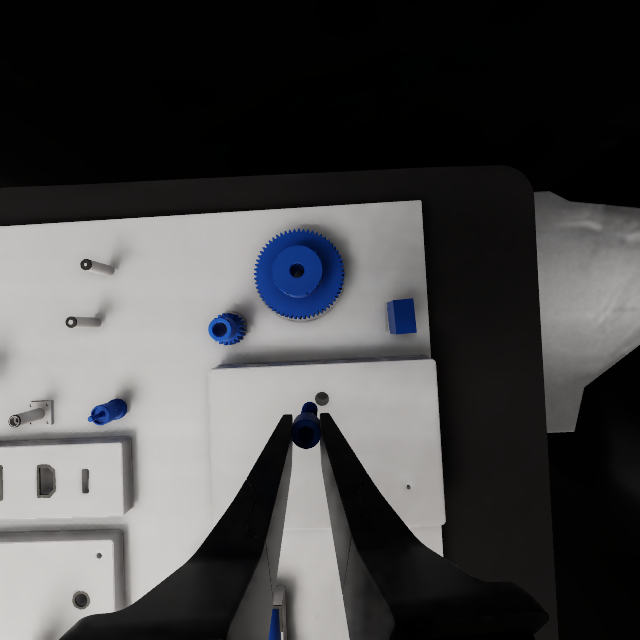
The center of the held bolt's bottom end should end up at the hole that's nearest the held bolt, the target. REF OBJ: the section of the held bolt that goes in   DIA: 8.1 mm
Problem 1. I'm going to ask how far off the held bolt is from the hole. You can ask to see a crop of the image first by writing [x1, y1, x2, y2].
[260, 360, 360, 460]
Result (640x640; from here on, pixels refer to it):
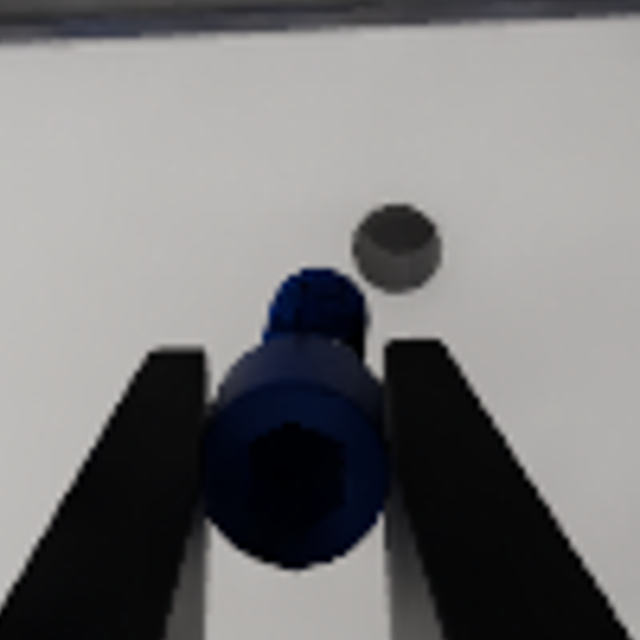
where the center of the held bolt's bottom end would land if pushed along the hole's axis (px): (342, 210)

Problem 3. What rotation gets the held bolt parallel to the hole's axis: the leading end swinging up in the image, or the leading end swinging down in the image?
down

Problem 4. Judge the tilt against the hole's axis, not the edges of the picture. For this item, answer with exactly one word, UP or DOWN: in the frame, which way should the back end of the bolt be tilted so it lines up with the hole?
UP
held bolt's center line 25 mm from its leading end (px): (296, 455)
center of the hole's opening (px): (397, 248)
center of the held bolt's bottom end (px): (319, 313)
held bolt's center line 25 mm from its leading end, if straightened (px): (293, 431)
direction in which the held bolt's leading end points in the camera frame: [0.02, -0.03, 1.00]

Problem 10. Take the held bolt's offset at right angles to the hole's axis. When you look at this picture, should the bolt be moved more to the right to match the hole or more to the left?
right

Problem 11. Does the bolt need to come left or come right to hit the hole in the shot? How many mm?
Right, 5.7 mm

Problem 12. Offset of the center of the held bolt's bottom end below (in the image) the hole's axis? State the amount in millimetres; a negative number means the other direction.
-3.7

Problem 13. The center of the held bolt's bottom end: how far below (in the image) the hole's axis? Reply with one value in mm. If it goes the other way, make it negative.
-3.7
